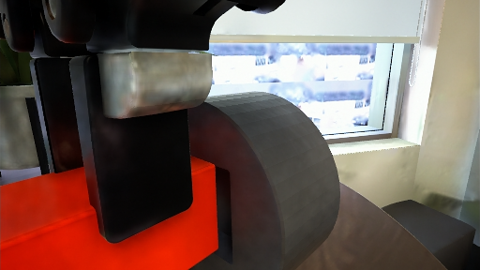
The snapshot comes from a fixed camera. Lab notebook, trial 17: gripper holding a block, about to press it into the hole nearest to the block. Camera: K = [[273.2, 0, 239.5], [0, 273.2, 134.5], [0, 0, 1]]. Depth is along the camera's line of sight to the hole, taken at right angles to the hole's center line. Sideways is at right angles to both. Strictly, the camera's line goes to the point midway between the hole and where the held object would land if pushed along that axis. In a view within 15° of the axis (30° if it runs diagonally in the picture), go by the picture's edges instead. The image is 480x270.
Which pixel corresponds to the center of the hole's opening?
(197, 203)

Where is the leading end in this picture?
(189, 193)

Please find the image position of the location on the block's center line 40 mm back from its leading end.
(48, 251)

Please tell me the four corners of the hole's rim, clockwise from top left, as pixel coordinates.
(167, 149), (229, 170), (233, 265), (174, 226)

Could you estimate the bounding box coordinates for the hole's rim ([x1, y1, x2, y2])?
[167, 149, 233, 265]

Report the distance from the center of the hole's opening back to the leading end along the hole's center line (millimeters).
4.6 mm

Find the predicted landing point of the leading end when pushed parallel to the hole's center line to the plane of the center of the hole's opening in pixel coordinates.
(199, 188)

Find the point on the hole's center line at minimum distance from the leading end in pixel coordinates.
(186, 208)

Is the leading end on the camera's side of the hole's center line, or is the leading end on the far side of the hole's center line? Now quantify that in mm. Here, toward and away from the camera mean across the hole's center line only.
Camera's side, 4.9 mm

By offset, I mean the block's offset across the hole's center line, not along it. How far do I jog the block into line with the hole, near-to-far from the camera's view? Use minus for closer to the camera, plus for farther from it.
+4.9 mm

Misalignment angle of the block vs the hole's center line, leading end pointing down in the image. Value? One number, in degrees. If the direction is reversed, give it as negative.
-0.4

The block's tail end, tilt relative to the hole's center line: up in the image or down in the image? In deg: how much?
Down, 0.4 degrees

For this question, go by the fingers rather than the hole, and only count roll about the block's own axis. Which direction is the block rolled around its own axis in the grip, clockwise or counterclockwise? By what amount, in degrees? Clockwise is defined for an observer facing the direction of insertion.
Clockwise, 0.9 degrees

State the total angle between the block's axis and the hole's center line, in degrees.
1.0 degrees
